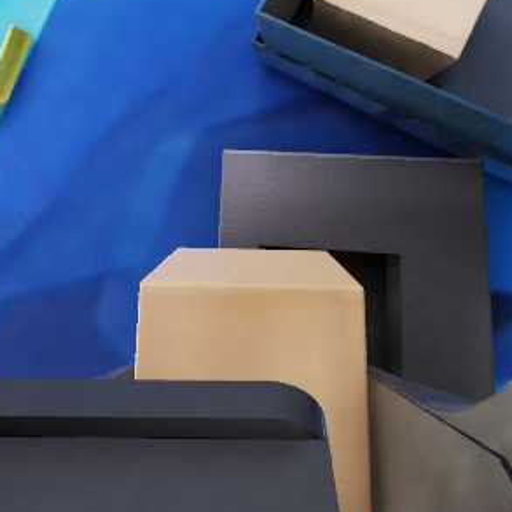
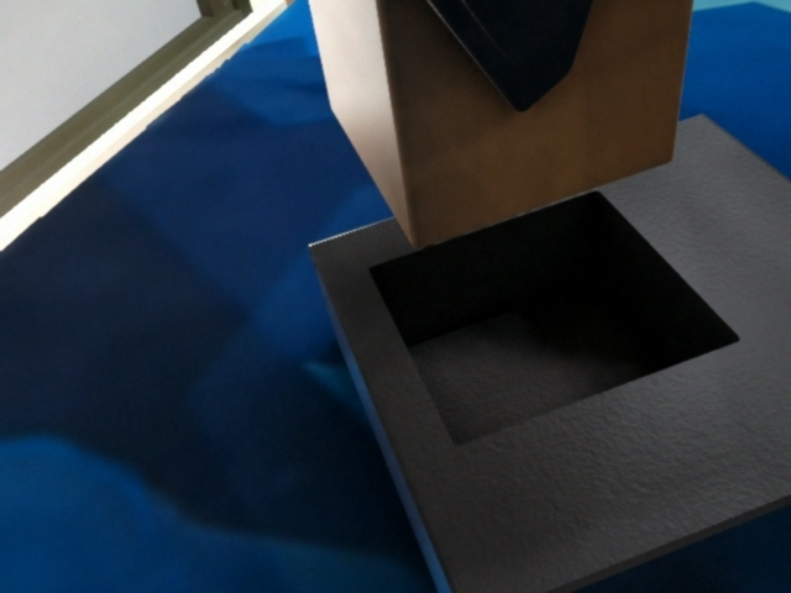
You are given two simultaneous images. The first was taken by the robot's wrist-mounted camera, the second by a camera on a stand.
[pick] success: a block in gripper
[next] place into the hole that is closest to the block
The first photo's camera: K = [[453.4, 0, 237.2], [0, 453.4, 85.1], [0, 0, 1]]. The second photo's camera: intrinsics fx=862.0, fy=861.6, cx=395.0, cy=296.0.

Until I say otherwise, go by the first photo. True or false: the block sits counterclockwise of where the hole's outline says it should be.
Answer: True.
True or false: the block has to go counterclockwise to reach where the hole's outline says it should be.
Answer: False.
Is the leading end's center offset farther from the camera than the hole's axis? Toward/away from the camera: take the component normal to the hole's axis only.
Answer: no
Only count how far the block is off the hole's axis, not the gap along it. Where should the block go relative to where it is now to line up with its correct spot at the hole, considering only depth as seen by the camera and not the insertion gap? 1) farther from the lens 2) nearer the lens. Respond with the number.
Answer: 1
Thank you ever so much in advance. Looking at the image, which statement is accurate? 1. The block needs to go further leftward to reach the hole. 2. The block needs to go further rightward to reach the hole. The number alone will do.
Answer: 2
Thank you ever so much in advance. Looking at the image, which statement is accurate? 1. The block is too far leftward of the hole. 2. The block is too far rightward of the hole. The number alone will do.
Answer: 1
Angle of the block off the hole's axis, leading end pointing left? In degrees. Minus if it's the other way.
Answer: 5
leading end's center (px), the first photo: [251, 332]
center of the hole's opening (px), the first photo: [326, 327]
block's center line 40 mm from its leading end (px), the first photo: [250, 378]
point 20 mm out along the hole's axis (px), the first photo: [330, 344]
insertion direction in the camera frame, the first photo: [0.12, 0.18, 0.98]
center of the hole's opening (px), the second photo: [536, 300]
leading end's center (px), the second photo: [489, 134]
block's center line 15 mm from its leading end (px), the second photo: [486, 77]
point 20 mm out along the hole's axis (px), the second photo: [530, 230]
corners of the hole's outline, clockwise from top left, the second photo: [367, 267], [597, 189], [742, 340], [455, 447]
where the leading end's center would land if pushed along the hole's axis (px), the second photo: [500, 224]
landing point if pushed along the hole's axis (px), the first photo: [256, 311]
